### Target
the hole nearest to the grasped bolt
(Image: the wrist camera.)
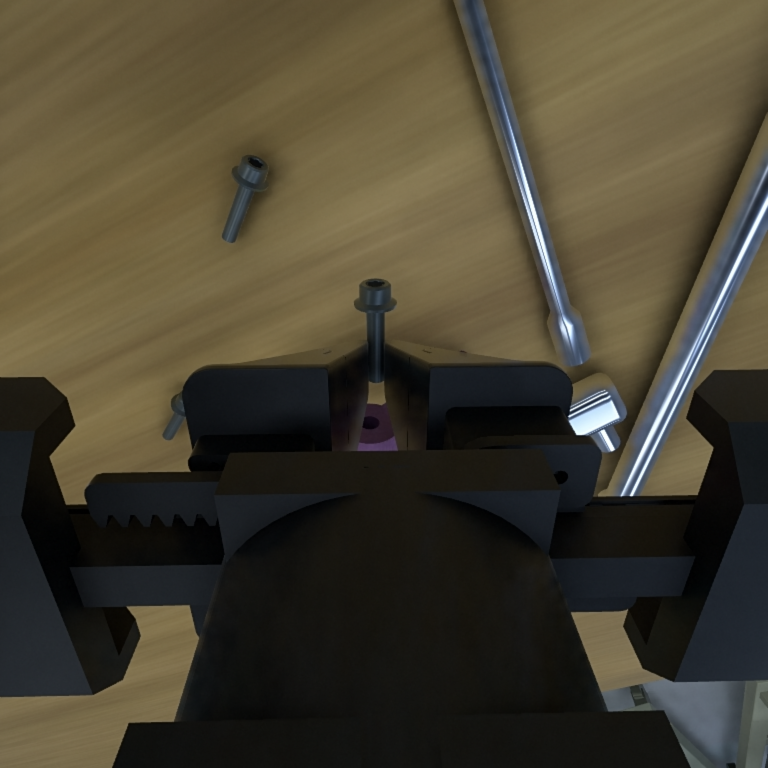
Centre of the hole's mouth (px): [369, 422]
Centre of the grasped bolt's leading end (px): [376, 379]
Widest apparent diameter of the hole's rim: 20 px
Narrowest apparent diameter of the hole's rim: 13 px
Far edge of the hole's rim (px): [369, 416]
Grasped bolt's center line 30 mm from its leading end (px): [375, 292]
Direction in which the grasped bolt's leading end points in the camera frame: [0.01, 0.86, 0.51]
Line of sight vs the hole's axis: 49 deg

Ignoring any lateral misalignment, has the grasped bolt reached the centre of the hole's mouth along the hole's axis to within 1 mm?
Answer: No
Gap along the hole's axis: 25.1 mm
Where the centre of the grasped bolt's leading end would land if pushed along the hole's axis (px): [374, 435]
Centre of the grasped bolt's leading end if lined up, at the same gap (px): [371, 366]

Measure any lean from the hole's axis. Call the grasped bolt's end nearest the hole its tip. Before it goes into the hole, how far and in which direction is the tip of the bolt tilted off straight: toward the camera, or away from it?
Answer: 6° toward the camera

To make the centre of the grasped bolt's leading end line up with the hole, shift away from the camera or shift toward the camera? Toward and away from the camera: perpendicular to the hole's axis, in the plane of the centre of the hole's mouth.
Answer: Away

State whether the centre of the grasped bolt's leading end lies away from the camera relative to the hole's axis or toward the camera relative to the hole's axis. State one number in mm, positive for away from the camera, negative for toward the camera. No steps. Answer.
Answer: -6.9

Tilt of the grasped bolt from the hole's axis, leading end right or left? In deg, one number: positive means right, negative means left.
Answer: 2

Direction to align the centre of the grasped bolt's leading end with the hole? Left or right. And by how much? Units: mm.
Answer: Left, 1.9 mm

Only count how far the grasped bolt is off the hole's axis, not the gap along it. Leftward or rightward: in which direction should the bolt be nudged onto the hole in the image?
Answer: Leftward
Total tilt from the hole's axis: 7 deg
